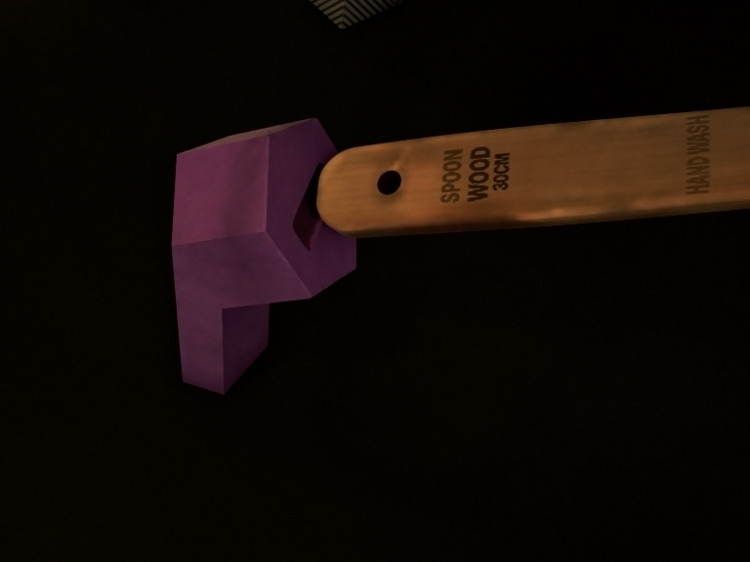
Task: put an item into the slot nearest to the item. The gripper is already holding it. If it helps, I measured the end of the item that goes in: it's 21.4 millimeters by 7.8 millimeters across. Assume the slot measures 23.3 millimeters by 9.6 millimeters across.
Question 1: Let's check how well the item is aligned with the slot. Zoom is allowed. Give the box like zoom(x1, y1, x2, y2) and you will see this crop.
zoom(200, 20, 620, 440)
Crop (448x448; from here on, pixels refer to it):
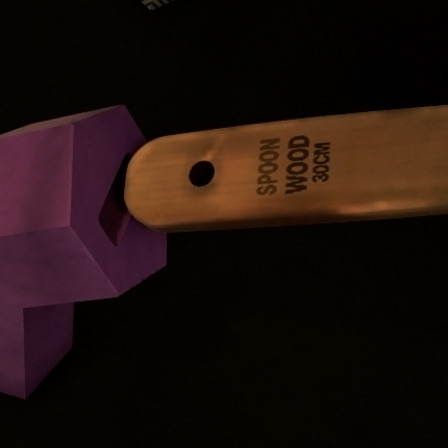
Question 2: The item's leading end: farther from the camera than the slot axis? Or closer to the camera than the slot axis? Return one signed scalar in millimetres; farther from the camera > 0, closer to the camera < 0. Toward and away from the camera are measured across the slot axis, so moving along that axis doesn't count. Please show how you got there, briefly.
Leading end at [130, 187], slot at [122, 198]
Gap along the axis ≈ 1.3 mm
Pushed straight in, it lands at [125, 188]
Its miss has a component of 5.0 px farther from the camera
Scale that way ≈ 2.34 px/mm
Offset = 5.0 / 2.34 = 2.1 mm
Answer: 2.1
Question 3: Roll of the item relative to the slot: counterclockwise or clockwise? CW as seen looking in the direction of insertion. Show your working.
Across its leading end, its midline runs from [127, 213] to [133, 162]
Matched to the slot, that would run from [122, 206] to [138, 169]
So it's rolled about 25° counterclockwise
Answer: counterclockwise
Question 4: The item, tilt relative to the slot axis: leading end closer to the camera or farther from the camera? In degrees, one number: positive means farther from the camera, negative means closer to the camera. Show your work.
If it were straight, the item would be seen about 58° from end-on
It's seen about 61° from end-on
Its tail end leans 61 - 58 = 3° farther from the camera, so its leading end points closer to the camera
Answer: -3
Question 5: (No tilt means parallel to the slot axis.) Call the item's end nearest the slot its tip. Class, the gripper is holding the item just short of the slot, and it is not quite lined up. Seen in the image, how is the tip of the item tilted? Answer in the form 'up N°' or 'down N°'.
up 3°
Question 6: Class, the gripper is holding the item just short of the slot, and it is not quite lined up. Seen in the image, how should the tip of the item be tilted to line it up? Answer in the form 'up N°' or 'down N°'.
down 3°
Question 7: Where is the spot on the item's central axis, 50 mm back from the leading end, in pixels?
[339, 166]
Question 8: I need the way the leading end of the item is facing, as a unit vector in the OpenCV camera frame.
[-0.89, 0.05, 0.45]
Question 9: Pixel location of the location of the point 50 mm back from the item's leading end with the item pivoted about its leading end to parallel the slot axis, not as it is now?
[334, 152]
